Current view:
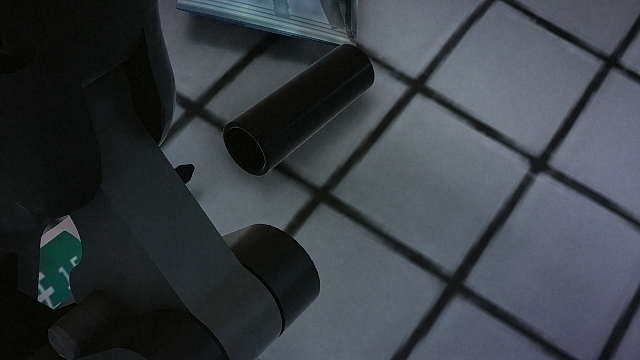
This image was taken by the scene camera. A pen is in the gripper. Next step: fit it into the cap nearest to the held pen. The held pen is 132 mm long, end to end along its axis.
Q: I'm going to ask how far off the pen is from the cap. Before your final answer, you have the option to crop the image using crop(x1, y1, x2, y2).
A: crop(180, 80, 310, 210)
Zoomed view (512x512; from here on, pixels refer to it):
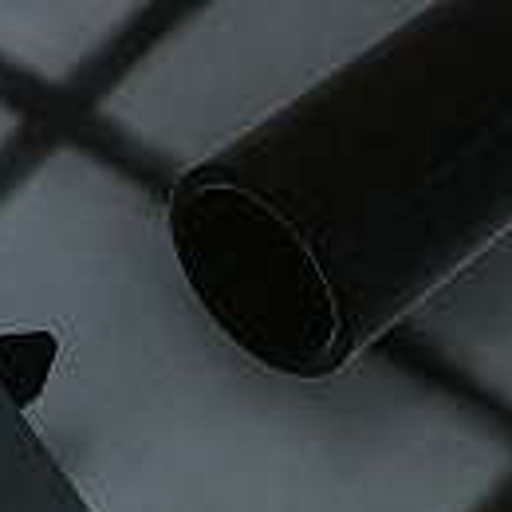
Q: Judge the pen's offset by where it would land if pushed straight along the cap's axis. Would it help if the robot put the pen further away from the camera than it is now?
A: No
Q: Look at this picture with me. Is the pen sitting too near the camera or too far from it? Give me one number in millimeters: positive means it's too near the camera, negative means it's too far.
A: -2 mm
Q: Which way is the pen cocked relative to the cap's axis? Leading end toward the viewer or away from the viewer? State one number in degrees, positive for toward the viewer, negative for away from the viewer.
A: -8
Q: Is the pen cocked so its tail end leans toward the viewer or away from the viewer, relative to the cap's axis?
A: Toward
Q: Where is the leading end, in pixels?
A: [47, 342]
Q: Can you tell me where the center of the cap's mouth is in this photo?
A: [255, 275]
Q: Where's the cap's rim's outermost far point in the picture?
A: [214, 305]
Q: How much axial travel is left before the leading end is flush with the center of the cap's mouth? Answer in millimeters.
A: 13 mm
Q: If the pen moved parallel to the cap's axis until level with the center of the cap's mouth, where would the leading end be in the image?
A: [201, 227]
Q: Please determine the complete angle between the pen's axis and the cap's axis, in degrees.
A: 8
